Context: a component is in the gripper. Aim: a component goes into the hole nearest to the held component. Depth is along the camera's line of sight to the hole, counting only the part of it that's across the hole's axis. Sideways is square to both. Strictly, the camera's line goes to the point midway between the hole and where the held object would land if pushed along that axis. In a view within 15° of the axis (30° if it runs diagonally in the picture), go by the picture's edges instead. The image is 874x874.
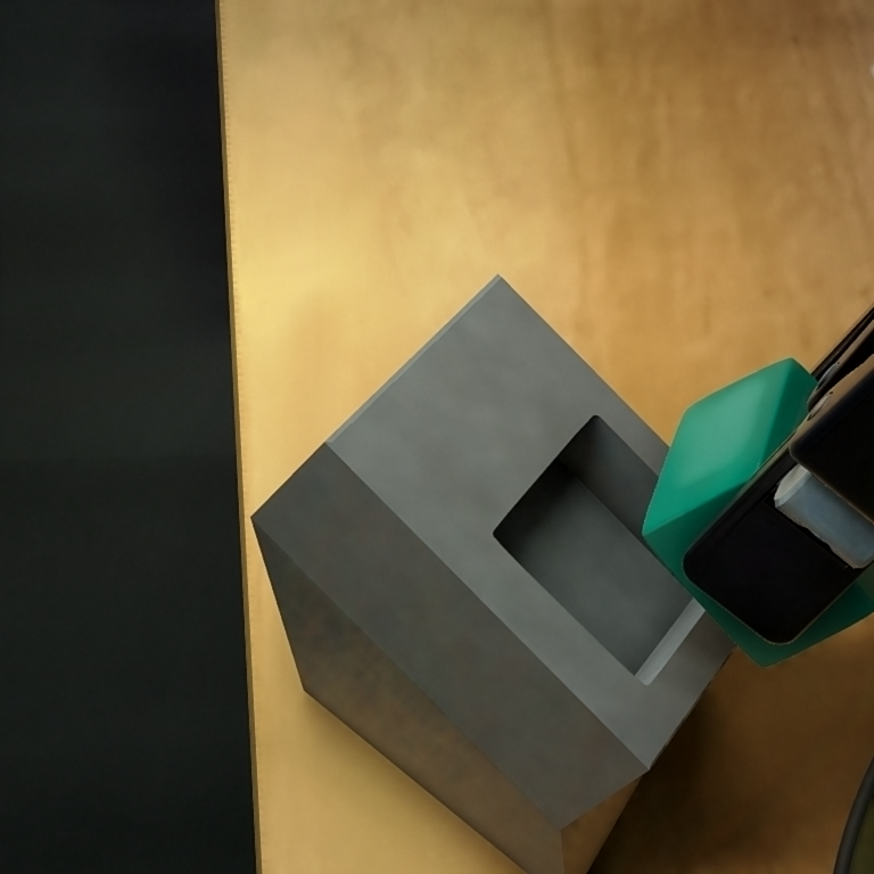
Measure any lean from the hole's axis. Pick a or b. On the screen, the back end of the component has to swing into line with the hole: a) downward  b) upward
b
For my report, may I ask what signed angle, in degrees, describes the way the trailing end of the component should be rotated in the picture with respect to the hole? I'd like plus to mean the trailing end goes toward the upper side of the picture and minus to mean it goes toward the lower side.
+11°
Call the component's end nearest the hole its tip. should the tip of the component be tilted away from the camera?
yes
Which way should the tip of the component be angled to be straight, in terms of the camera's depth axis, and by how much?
Away from the camera, 10°
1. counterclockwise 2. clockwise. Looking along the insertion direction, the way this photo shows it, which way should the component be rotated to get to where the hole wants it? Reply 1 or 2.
2
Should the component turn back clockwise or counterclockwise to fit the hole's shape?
clockwise
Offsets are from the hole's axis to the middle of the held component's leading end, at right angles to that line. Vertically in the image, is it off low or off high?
Low
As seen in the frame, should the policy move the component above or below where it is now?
Above
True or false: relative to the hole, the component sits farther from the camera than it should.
True
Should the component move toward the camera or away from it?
toward
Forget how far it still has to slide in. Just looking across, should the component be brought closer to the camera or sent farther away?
closer
